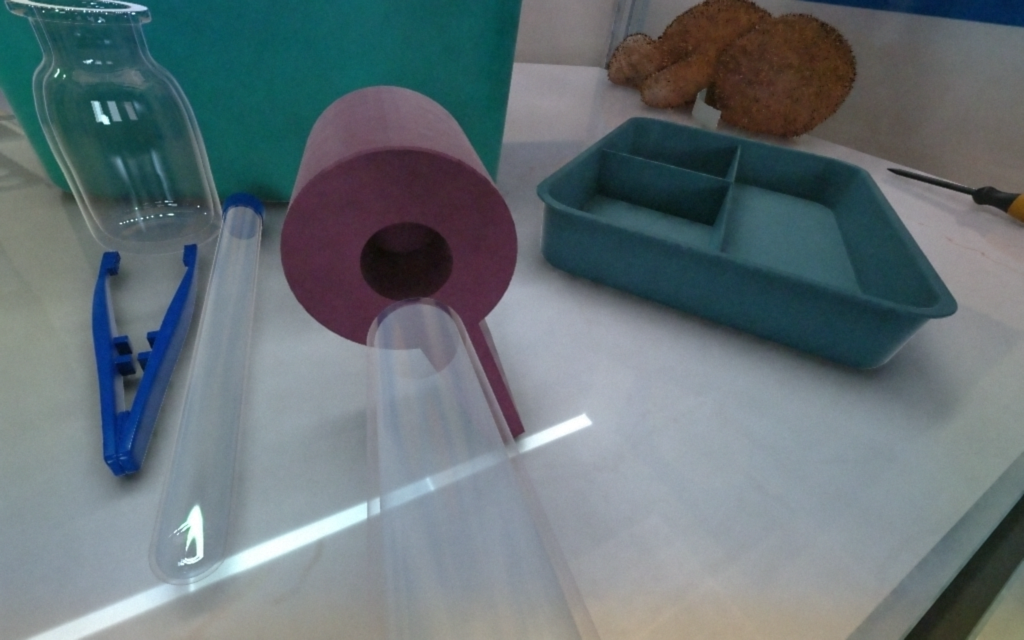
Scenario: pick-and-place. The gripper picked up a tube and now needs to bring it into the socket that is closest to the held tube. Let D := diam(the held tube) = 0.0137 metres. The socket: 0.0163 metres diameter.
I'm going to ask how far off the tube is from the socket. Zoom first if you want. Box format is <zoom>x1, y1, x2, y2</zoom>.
<zoom>180, 50, 770, 640</zoom>
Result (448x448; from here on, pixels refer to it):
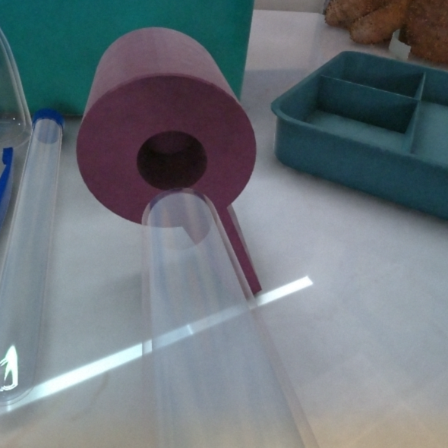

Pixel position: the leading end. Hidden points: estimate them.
(180, 221)

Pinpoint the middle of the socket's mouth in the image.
(172, 162)

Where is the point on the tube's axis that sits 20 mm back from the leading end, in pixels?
(194, 288)

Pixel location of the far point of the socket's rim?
(177, 190)

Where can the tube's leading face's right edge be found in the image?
(216, 215)

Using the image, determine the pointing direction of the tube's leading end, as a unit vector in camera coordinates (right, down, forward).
[-0.28, -0.41, 0.87]

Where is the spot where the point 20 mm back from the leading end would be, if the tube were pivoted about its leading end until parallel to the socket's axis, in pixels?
(194, 312)

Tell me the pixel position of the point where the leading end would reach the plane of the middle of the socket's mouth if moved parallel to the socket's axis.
(171, 160)

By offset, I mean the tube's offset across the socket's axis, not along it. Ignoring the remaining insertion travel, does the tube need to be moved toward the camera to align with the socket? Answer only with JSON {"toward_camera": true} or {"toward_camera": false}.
{"toward_camera": false}

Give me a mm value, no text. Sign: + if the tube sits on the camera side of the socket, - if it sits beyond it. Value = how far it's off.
0.7

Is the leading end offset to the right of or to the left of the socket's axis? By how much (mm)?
0.3 mm left

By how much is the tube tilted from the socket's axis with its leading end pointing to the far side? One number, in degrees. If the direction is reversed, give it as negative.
13

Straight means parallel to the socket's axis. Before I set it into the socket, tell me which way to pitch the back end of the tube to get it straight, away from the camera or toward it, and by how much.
Away from the camera by 13°
